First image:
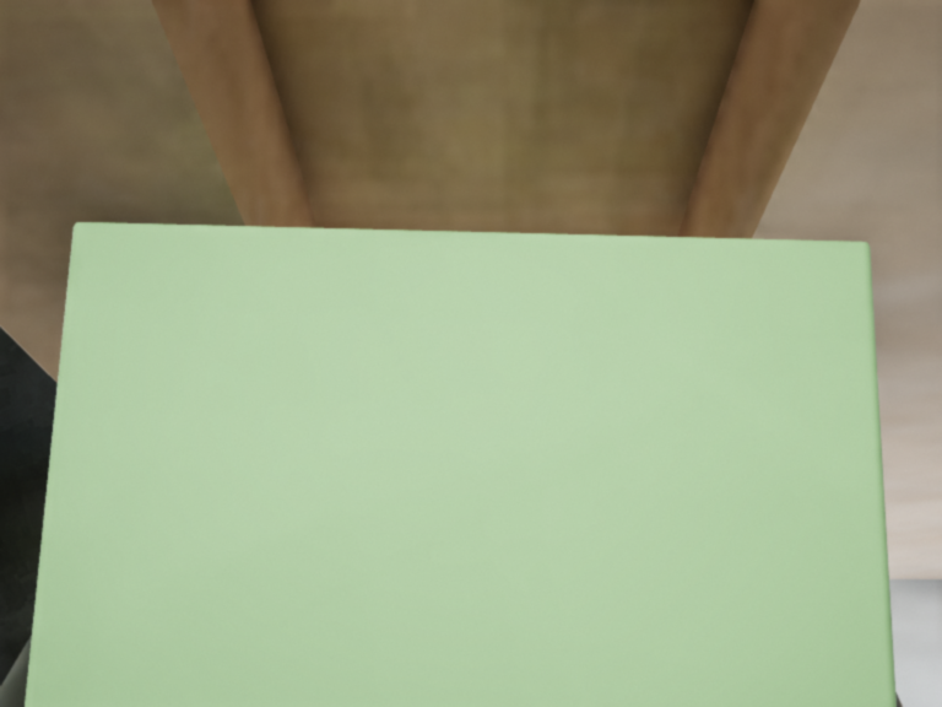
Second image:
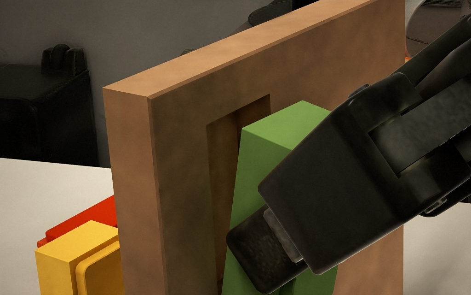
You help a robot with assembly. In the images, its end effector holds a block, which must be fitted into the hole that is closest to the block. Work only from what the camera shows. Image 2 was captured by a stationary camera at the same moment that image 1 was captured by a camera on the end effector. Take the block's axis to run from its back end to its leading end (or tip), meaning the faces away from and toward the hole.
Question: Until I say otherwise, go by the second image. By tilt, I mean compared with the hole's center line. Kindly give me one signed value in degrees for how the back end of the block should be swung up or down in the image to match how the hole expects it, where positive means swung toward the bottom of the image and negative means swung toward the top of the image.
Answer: -9.2°
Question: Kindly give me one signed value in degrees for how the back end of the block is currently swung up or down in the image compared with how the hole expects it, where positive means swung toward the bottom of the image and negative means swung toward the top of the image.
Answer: +9.2°
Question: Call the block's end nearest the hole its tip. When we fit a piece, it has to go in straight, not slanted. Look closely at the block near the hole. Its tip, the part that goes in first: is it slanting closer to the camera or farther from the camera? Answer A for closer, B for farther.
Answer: A
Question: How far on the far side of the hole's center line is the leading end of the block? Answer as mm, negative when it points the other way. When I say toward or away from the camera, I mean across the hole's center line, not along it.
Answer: -3.1
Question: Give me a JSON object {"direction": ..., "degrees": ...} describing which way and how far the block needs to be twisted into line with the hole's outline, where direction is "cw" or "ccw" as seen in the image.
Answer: {"direction": "ccw", "degrees": 1.9}
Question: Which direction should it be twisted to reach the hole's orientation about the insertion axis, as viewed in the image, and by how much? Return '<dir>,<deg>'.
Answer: counterclockwise,1.9
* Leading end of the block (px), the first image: [465, 380]
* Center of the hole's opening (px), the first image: [498, 289]
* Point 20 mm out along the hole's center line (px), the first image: [497, 564]
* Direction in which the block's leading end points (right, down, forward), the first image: [0.02, -0.98, 0.21]
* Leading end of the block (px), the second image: [260, 205]
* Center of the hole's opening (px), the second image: [244, 204]
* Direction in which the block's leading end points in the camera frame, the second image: [-0.79, -0.35, 0.51]
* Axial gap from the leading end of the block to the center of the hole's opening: 8.0 mm
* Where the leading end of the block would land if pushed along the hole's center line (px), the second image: [240, 200]
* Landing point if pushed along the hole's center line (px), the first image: [466, 274]
